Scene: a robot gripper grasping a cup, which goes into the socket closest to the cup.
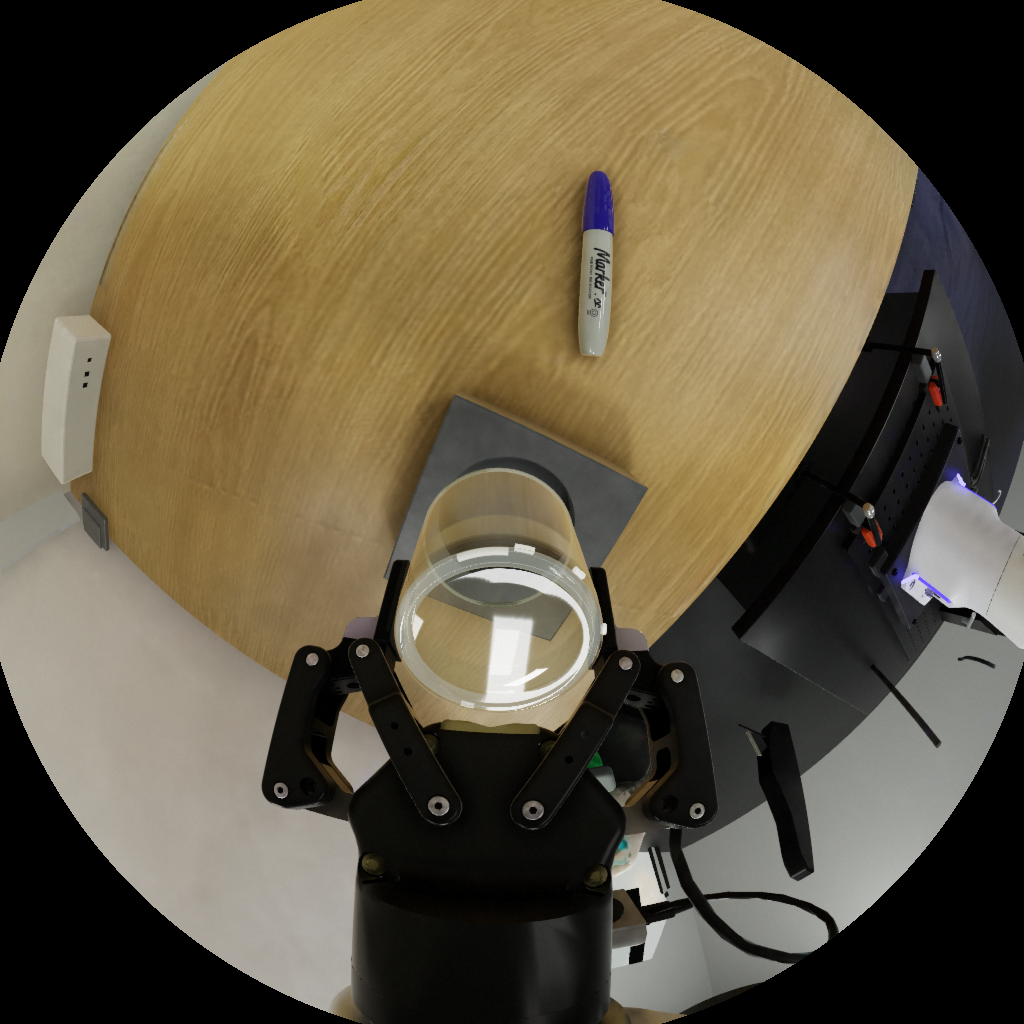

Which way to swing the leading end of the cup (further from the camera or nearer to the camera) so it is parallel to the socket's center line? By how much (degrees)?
Nearer, 2°

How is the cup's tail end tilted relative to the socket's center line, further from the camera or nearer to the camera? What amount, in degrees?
Nearer, 2°

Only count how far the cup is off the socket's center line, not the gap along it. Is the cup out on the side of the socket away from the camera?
No

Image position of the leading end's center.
(497, 541)

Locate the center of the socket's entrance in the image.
(506, 524)

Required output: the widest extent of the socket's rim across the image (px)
136 px

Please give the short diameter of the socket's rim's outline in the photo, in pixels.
125 px

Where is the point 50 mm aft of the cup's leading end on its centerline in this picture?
(497, 590)

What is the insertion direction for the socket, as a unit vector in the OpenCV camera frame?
[-0.02, -0.37, 0.93]

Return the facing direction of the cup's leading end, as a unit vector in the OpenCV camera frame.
[-0.04, -0.34, 0.94]

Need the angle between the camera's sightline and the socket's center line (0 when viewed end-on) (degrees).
23°

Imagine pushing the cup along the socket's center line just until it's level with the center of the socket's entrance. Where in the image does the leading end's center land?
(498, 518)
